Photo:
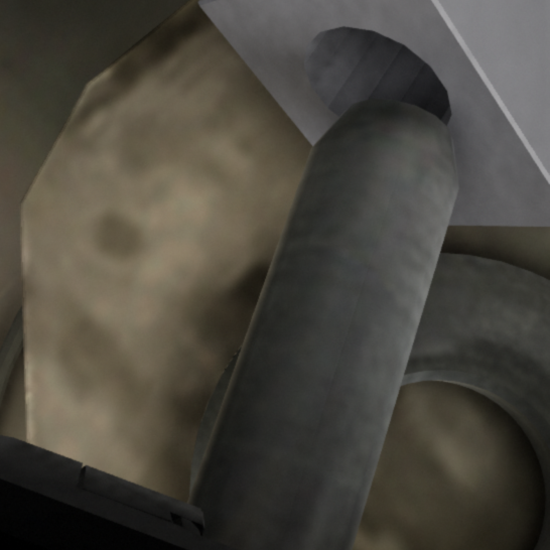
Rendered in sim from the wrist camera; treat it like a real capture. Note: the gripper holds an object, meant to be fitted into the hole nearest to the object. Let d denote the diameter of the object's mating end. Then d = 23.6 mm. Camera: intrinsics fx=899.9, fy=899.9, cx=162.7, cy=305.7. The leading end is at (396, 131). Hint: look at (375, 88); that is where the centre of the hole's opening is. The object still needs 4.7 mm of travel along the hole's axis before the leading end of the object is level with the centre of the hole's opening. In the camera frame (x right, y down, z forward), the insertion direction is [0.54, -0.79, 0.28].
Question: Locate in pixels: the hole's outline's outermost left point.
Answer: (305, 47)
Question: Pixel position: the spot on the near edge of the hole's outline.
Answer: (401, 43)
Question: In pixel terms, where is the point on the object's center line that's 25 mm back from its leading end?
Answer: (351, 269)
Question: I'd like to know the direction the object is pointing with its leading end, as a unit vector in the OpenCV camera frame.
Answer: [0.34, -0.90, 0.26]
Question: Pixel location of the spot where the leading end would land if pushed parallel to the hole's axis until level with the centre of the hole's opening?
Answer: (409, 109)
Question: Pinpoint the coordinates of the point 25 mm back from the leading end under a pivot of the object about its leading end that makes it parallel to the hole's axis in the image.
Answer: (319, 251)
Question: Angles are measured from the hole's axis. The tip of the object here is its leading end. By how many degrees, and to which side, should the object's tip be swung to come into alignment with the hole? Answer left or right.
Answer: 13 degrees, right
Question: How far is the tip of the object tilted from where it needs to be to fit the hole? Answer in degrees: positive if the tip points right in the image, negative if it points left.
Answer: -13°
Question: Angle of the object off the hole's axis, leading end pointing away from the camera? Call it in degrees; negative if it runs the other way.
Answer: -2
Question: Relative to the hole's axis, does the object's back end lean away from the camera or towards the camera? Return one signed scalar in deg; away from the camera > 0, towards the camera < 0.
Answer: 2
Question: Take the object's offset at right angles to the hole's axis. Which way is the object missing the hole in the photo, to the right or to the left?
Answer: It's missing it to the right.
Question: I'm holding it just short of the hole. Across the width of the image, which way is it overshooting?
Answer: To the right.
